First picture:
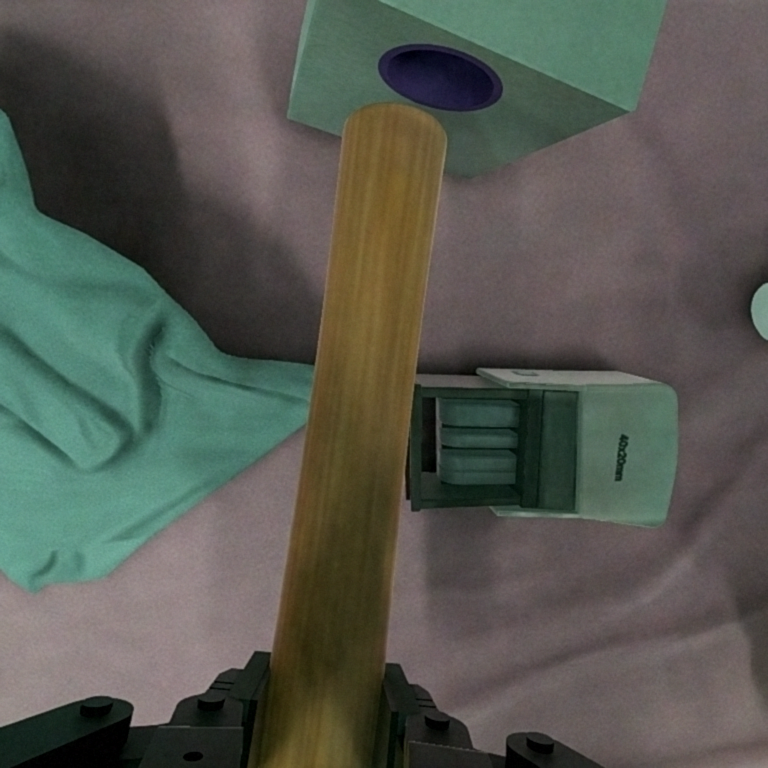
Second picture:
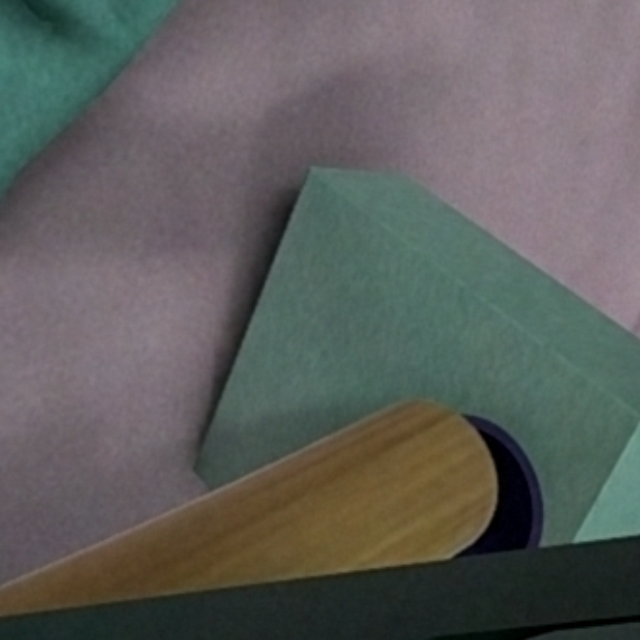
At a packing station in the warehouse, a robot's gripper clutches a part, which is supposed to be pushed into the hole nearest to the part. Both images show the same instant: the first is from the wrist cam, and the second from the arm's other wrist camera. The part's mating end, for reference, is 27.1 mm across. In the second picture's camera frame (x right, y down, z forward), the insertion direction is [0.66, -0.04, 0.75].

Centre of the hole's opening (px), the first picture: (439, 81)
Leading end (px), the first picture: (396, 131)
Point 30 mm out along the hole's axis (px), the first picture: (413, 201)
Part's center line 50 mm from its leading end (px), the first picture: (371, 321)
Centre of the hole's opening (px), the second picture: (469, 503)
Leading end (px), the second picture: (431, 473)
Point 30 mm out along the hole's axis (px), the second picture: (357, 533)
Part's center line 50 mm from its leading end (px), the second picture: (248, 579)
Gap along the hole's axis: 14.2 mm
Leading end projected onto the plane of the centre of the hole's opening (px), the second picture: (481, 462)
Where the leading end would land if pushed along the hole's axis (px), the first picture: (408, 72)
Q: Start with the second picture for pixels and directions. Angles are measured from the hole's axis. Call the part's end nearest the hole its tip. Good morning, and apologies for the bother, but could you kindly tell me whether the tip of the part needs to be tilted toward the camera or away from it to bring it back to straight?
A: Toward
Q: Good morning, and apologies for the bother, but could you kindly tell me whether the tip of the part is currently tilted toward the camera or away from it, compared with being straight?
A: Away
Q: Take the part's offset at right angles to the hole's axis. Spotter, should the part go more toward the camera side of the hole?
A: No
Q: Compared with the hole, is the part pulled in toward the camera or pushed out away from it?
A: Pulled in
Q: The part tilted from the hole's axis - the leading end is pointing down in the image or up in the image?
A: Up
